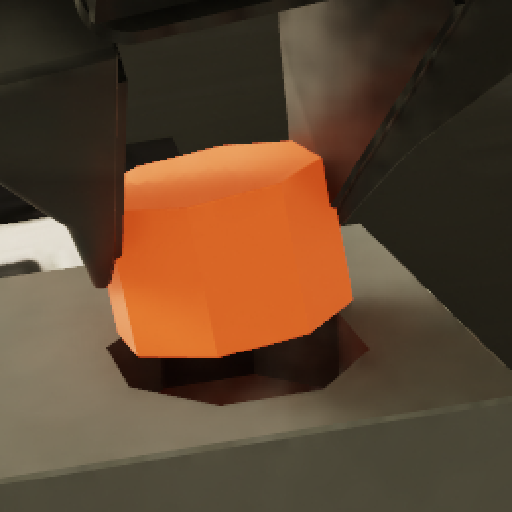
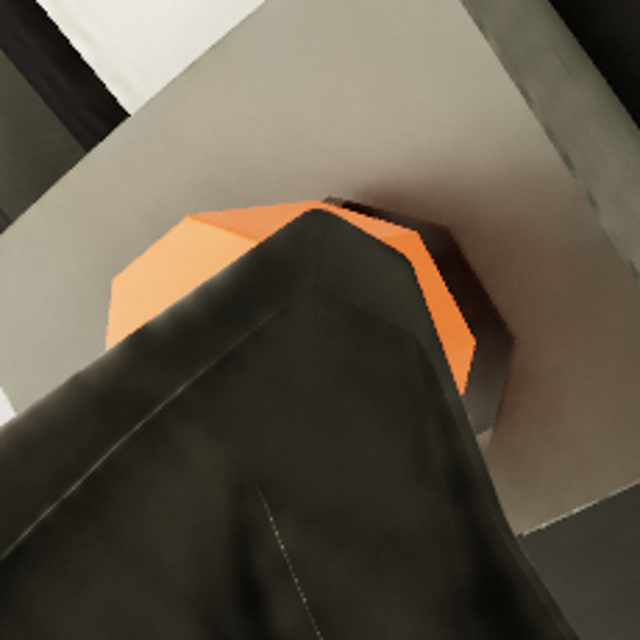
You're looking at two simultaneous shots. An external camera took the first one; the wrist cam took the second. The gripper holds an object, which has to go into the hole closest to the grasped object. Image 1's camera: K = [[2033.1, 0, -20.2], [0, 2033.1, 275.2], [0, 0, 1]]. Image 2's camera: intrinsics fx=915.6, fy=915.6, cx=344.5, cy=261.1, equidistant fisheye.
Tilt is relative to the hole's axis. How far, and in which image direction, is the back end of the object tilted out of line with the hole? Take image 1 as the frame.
8.0° to the left
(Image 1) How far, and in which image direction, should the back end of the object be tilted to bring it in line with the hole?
8.0° to the right
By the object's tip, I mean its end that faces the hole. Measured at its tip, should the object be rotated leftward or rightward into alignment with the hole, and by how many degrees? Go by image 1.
Leftward, 8.0°
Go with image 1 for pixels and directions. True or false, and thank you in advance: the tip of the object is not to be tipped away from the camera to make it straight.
False
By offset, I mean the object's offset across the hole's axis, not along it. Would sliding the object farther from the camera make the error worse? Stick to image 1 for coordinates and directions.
Yes
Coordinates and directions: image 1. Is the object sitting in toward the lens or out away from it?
out
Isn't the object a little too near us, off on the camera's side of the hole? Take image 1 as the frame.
No
